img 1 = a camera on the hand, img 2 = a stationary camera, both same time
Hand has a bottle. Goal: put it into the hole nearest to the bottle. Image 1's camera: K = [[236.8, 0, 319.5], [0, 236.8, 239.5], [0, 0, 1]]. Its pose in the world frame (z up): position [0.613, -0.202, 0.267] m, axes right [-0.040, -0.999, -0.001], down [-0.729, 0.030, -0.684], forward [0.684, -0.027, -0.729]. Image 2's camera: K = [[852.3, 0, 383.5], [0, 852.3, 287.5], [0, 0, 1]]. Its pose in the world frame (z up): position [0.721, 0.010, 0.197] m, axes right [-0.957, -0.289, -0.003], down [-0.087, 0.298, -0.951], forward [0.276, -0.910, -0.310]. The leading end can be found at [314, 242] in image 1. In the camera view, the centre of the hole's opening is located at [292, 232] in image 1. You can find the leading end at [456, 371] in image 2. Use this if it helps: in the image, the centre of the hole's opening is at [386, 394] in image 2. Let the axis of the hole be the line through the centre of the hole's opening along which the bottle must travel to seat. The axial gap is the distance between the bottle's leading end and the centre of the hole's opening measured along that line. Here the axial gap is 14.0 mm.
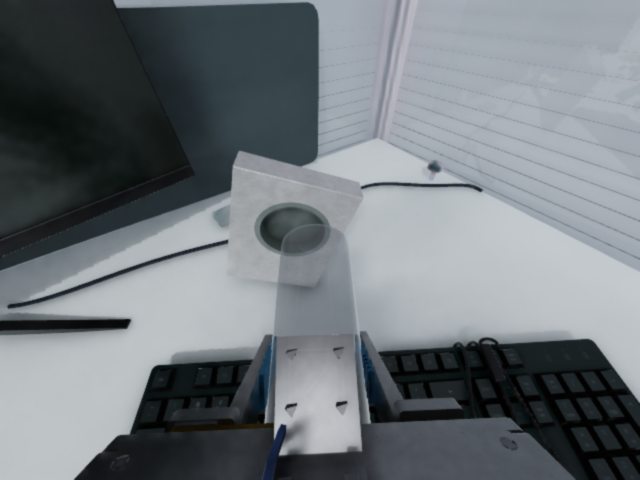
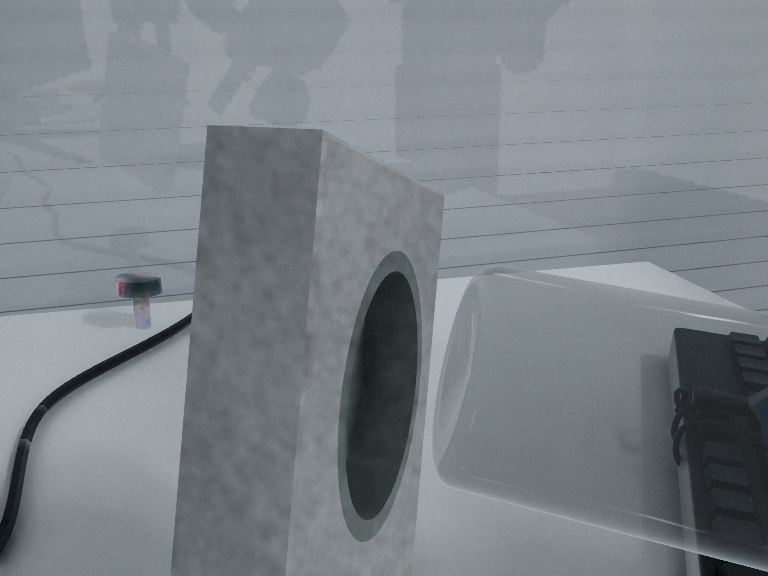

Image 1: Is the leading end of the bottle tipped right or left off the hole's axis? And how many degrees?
1° right
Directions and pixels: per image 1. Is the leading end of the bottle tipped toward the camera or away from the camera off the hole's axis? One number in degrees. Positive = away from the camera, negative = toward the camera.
-6
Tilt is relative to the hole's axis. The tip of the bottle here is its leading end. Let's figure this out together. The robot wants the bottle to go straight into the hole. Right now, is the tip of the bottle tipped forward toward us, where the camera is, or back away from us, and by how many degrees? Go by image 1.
Forward toward us, 6 degrees.
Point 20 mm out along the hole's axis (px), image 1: [292, 247]
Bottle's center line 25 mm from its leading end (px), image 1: [315, 265]
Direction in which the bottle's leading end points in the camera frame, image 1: [-0.02, -0.80, 0.61]
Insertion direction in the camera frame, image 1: [-0.04, -0.73, 0.68]
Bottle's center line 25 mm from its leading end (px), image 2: [547, 391]
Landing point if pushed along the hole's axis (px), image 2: [408, 365]
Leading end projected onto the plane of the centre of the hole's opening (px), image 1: [314, 232]
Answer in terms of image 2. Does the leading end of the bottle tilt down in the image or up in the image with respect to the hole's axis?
Up
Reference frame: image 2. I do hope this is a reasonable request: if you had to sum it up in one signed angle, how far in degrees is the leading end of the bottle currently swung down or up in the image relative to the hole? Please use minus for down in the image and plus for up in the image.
+6°
